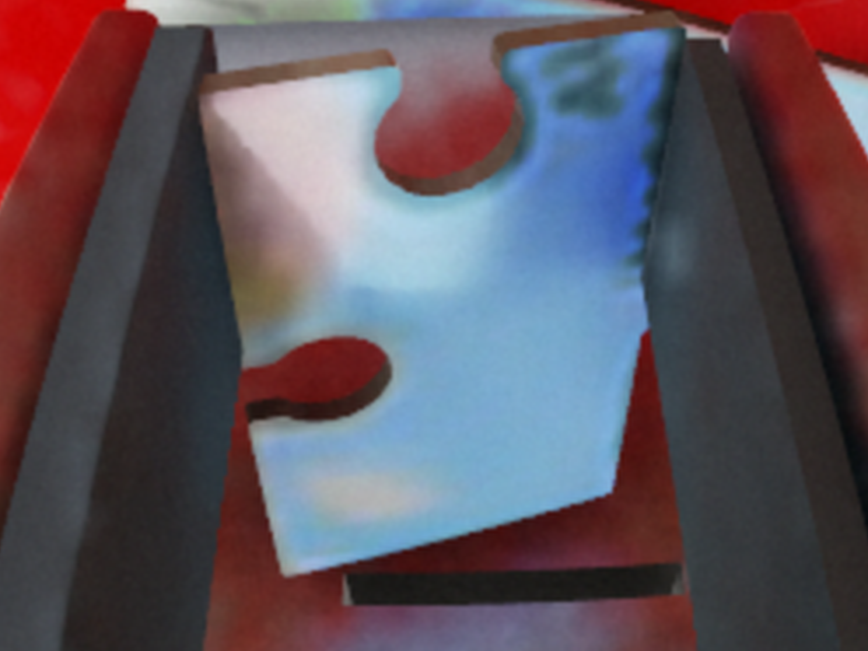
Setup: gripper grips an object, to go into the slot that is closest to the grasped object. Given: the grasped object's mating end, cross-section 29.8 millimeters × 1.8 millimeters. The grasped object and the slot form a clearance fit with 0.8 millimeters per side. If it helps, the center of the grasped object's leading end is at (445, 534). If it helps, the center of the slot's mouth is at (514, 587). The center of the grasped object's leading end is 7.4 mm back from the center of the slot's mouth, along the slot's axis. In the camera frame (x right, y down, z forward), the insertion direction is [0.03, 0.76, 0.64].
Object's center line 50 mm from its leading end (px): (461, 48)
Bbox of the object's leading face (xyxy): [278, 488, 604, 577]
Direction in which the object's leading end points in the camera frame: [-0.02, 0.80, 0.60]
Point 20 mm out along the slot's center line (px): (518, 480)
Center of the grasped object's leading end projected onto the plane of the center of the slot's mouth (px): (447, 570)

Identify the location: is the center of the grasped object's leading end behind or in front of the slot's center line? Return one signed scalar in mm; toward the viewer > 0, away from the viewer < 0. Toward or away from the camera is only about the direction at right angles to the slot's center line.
-2.0

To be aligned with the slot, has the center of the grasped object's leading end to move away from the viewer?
No

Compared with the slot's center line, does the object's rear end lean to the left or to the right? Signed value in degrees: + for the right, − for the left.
3

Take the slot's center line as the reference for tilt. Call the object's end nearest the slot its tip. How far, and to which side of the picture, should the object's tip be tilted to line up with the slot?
3° to the right

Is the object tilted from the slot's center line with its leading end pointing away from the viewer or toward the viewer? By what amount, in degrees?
Toward, 4°

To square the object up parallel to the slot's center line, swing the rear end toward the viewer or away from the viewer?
Toward

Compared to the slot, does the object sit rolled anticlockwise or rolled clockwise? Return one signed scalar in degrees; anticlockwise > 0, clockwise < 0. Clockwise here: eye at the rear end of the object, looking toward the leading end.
16

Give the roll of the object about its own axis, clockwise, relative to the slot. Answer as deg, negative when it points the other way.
-16
